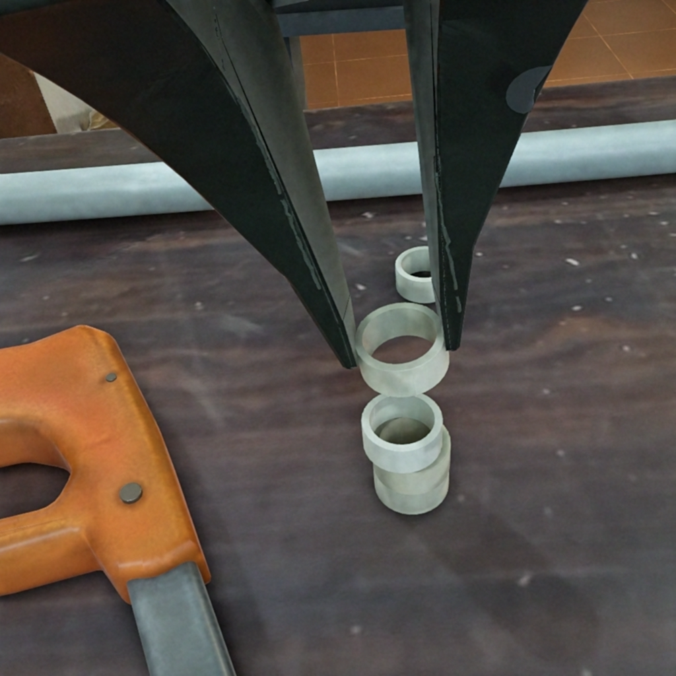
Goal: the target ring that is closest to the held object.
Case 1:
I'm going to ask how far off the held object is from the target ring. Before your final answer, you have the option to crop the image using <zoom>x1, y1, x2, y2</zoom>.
<zoom>300, 300, 490, 490</zoom>
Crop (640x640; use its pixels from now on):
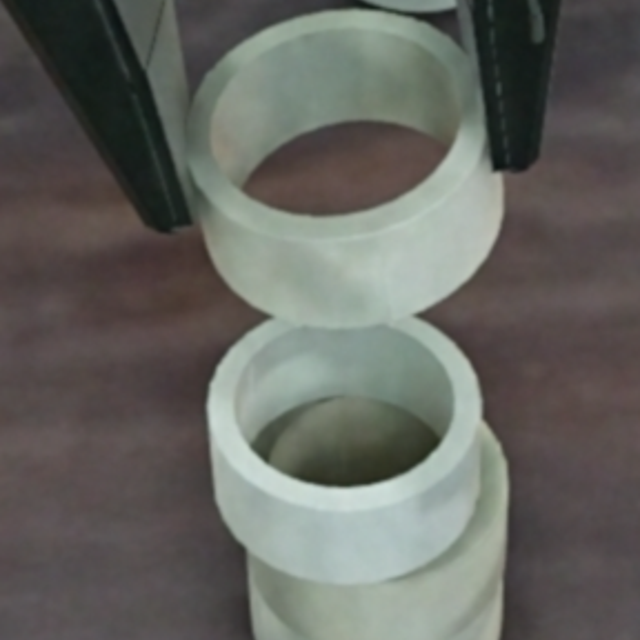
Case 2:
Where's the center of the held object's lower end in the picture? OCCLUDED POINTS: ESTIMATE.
(352, 210)
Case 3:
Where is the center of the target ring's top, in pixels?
(343, 401)
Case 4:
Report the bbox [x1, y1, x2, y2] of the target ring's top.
[207, 299, 480, 510]
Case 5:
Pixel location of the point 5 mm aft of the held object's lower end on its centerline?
(343, 164)
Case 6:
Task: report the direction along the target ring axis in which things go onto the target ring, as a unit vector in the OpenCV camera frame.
[0.08, 0.72, 0.69]
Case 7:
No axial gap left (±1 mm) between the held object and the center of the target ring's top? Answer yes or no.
no
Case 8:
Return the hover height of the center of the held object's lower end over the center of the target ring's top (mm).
22.7
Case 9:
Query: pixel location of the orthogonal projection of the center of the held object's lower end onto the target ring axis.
(336, 194)
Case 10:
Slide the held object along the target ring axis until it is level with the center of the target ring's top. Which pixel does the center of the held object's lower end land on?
(358, 417)
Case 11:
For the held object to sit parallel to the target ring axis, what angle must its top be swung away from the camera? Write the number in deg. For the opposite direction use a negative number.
4.6
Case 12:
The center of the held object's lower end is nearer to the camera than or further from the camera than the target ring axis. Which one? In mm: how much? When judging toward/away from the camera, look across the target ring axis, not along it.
1.6 mm nearer
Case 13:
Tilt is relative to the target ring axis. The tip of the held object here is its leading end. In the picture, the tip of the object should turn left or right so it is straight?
left
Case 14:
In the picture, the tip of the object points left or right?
right
